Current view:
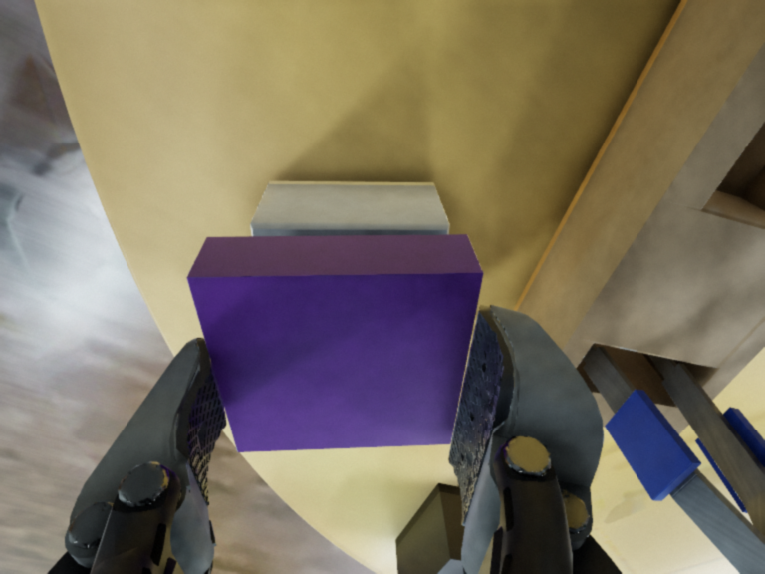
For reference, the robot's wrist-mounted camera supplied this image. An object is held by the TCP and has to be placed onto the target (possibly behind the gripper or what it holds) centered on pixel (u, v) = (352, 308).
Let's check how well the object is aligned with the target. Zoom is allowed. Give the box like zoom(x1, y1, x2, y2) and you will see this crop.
zoom(190, 114, 650, 574)
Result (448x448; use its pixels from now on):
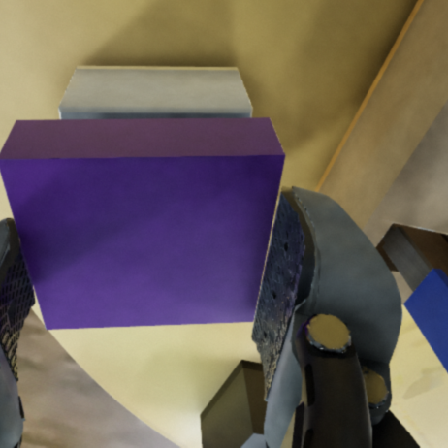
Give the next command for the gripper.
Swing the object's rear end 3 degrees nearer to the camera, pivoting on its leading end. Move the object 2.5 mm to the right and 0.8 mm further from the camera. Then slide it straight on.
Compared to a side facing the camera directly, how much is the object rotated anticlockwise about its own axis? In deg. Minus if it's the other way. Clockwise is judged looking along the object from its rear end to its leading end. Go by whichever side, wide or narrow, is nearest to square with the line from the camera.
2
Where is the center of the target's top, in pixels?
x=157, y=189
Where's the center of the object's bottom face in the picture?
x=148, y=212
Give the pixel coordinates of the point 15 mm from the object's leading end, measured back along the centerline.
x=148, y=248
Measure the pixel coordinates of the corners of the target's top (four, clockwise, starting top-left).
x=57, y=110, x=253, y=111, x=236, y=251, x=79, y=253
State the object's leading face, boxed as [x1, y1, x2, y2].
[15, 117, 270, 285]
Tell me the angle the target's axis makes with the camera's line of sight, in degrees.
36 degrees
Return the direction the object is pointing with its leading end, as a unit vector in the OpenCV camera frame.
[-0.06, -0.60, 0.80]
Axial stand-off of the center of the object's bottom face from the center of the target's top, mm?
12.9 mm
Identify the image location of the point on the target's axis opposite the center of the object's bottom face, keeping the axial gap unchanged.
x=157, y=214
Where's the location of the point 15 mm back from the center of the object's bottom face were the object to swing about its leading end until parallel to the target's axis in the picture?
x=147, y=246
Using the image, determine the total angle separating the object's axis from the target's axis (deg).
3 degrees
